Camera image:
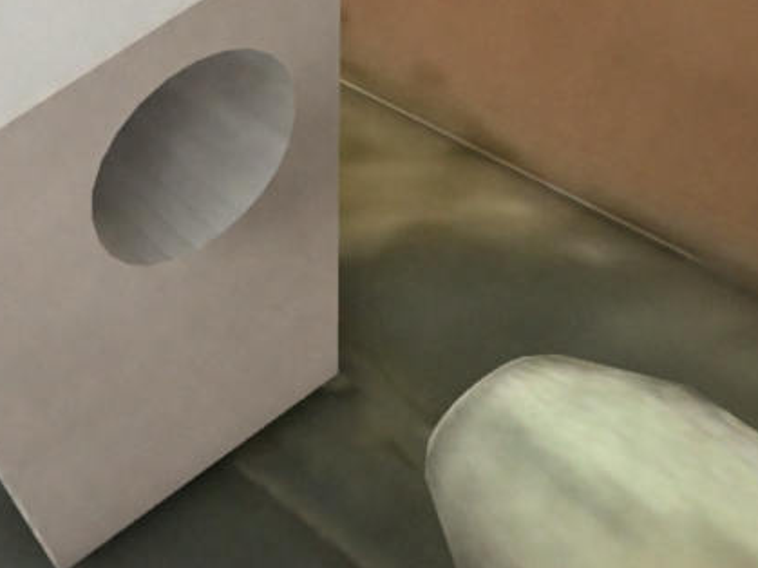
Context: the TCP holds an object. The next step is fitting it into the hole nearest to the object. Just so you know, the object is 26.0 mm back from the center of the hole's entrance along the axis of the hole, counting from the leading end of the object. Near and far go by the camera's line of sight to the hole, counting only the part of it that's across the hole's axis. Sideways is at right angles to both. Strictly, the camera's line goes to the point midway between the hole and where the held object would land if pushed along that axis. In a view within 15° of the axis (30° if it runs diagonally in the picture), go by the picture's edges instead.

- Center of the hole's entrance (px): x=196, y=164
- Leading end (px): x=479, y=411
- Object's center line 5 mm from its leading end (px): x=554, y=476
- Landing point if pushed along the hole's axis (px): x=205, y=184

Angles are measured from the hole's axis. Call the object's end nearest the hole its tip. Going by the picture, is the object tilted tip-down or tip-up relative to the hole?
tip-up

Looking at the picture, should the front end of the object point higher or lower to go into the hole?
lower

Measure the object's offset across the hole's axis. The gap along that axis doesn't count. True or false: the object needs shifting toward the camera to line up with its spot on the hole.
True

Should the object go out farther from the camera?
No

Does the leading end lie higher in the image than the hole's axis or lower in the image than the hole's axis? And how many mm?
0.9 mm lower

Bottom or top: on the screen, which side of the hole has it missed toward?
bottom
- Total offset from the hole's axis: 3.5 mm
